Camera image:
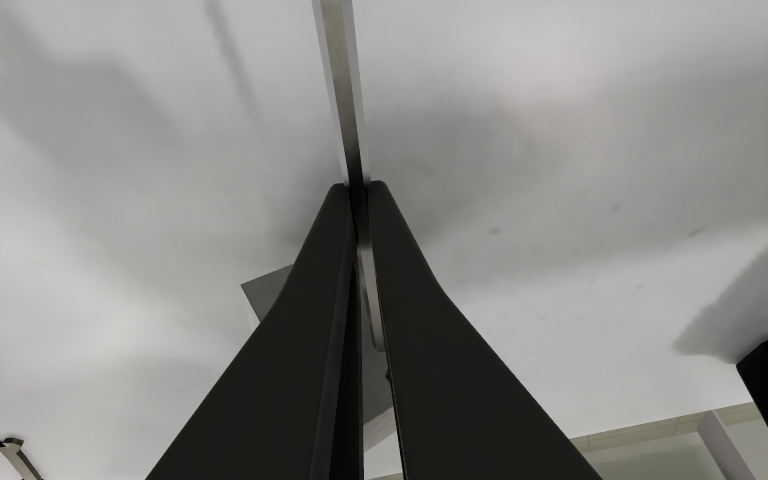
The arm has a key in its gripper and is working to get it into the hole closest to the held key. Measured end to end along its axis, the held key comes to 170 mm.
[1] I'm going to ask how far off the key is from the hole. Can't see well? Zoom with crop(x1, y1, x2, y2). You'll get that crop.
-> crop(300, 280, 440, 420)
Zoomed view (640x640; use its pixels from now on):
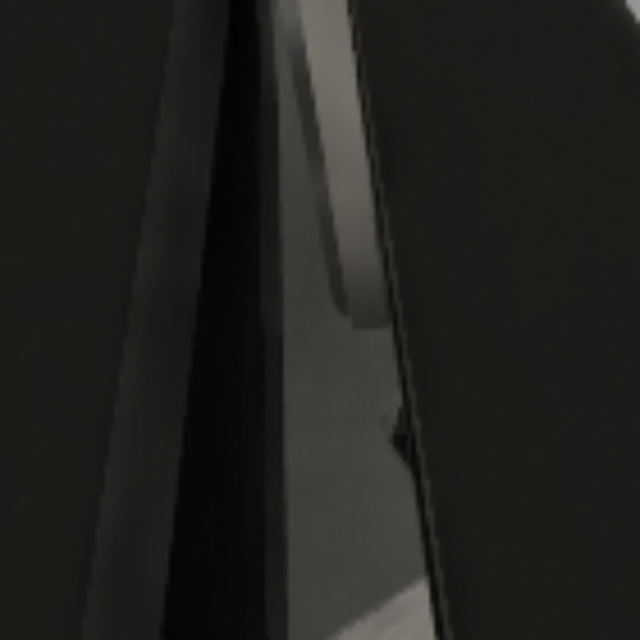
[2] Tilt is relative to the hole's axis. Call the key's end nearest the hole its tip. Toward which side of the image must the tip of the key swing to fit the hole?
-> Left
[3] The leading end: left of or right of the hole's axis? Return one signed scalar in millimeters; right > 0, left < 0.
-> -7.9
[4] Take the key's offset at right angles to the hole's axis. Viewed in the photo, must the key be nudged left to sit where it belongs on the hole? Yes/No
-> No
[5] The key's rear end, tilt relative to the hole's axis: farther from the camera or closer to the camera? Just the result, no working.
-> Closer
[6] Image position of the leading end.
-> [367, 299]
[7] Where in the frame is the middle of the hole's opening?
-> [448, 419]
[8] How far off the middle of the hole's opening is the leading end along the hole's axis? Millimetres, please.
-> 13.2 mm
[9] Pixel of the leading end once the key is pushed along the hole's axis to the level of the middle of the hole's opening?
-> [350, 386]
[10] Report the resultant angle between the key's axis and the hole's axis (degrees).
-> 11.2
